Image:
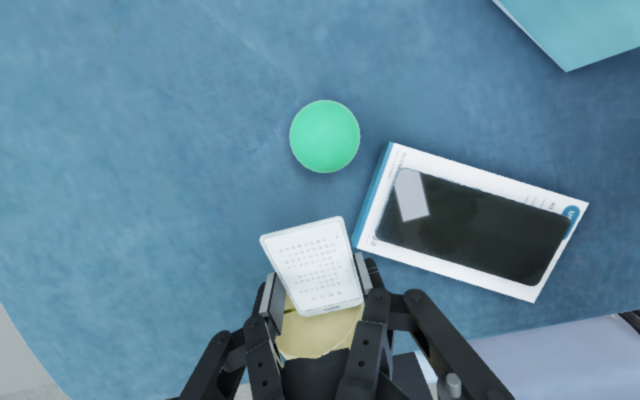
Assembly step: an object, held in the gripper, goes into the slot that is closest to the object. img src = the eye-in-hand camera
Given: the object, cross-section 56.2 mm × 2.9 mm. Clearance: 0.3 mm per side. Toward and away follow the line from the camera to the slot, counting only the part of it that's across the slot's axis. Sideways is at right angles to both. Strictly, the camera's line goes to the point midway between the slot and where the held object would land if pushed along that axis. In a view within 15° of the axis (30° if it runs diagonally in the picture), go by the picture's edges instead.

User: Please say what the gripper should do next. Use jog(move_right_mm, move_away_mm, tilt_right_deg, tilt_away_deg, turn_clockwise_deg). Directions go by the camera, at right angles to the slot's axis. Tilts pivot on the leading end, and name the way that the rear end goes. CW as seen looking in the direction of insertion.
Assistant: jog(-13.0, 17.6, -3, 3, 1)
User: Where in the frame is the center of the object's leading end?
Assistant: (332, 310)
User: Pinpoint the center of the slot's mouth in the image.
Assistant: (312, 304)
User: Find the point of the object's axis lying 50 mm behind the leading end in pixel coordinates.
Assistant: (317, 272)
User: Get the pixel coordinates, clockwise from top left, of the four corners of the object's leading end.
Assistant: (306, 314), (358, 302), (359, 305), (306, 317)
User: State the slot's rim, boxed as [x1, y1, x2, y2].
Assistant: [283, 295, 342, 314]
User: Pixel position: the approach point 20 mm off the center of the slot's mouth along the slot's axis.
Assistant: (304, 291)
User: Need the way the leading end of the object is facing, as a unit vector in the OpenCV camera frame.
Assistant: [0.25, 0.81, 0.54]
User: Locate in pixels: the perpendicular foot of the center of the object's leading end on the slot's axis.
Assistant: (311, 303)
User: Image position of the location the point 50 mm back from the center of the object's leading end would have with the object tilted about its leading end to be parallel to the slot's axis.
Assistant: (313, 271)
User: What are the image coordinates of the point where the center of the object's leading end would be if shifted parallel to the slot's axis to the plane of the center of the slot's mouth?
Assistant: (333, 311)
